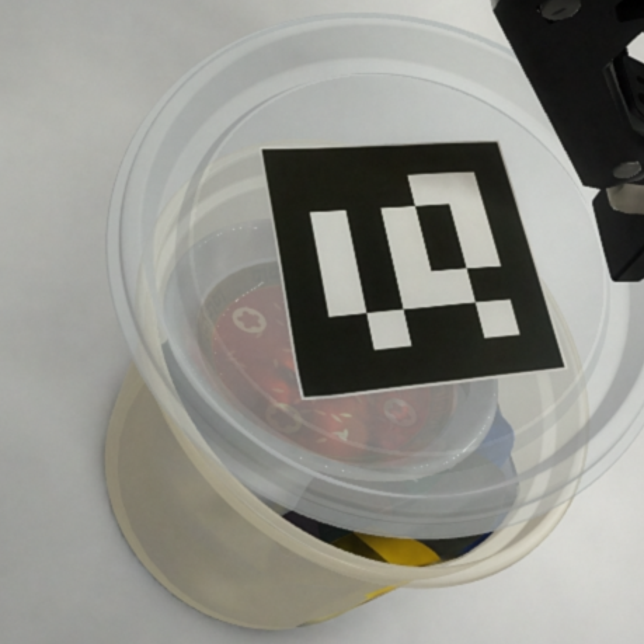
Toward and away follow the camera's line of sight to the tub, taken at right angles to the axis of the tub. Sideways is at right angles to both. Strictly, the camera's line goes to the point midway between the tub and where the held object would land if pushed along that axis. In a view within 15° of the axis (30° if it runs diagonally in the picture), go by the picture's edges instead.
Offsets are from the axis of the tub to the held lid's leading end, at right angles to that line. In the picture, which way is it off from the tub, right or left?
left
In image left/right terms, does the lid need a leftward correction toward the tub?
No
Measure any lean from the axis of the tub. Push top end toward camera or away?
away
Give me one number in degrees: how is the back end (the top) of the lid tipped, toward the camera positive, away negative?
+17°
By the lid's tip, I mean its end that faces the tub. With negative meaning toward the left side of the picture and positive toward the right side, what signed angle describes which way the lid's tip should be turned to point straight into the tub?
-6°
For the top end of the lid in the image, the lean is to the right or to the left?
left
